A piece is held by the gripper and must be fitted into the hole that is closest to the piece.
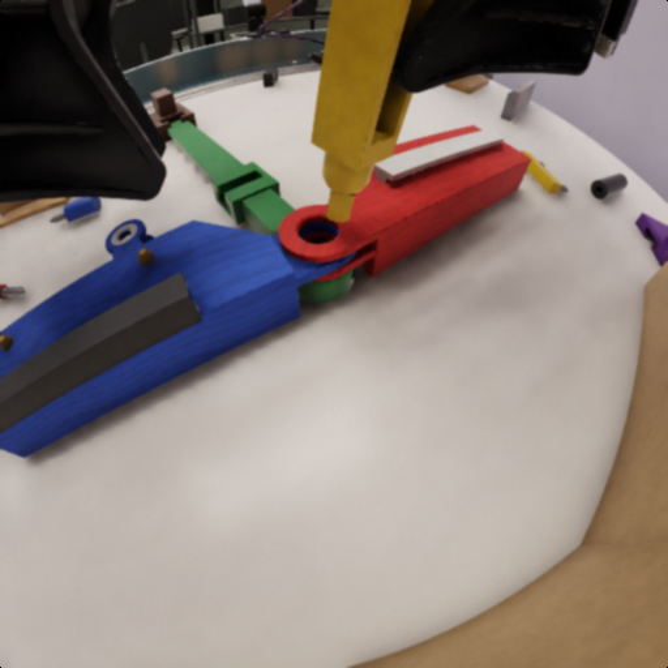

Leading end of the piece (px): [337, 212]
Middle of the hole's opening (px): [318, 228]
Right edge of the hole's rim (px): [340, 228]
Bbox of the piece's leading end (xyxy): [326, 200, 347, 224]
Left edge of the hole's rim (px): [296, 228]
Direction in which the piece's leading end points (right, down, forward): [-0.15, 0.44, 0.89]
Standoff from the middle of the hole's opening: 10 mm
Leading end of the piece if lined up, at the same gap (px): [318, 210]
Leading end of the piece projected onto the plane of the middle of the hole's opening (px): [337, 230]
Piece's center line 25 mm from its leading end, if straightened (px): [339, 160]

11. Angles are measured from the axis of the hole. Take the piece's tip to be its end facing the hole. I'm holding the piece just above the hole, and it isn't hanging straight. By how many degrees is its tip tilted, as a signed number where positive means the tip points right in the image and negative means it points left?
-7°

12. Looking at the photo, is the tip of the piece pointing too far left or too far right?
It's pointing too far left.

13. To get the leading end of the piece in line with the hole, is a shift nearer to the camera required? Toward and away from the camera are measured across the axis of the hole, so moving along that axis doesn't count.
No

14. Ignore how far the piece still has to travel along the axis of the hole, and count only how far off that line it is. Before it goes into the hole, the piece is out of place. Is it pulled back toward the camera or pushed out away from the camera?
Pulled back

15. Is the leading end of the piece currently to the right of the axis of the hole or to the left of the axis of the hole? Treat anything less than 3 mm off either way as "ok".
Right

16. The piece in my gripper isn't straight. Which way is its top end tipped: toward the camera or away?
Toward the camera.

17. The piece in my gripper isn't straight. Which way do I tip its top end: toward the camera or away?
Away from the camera.

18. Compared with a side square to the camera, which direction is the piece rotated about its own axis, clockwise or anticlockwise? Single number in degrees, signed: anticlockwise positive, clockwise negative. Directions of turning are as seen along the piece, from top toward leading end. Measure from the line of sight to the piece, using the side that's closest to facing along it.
2
